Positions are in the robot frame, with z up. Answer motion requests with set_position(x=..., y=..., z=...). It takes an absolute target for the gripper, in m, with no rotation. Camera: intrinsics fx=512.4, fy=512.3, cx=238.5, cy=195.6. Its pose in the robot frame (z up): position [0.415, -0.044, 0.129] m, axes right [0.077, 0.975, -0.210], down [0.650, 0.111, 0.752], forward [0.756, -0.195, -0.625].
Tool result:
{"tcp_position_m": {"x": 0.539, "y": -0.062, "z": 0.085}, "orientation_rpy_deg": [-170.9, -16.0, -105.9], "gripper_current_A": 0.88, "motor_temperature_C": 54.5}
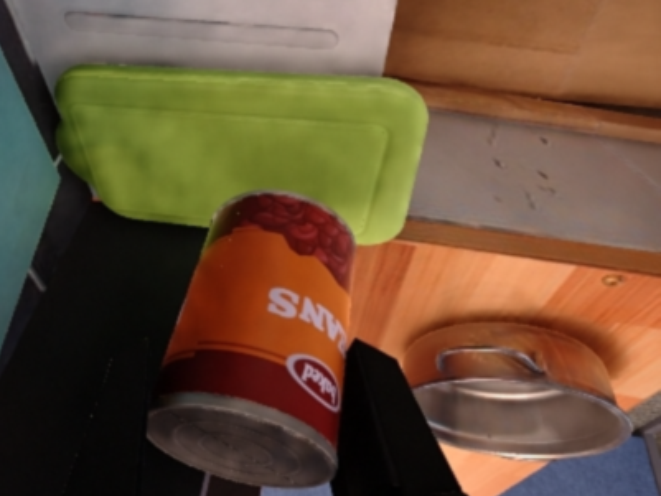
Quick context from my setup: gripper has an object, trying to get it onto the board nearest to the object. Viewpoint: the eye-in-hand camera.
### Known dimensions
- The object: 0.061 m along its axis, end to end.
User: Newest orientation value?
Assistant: [-170.9, -16.0, -105.9]

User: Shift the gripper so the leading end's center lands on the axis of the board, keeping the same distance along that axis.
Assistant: set_position(x=0.543, y=-0.088, z=0.085)

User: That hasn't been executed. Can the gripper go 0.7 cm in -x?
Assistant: set_position(x=0.532, y=-0.062, z=0.085)
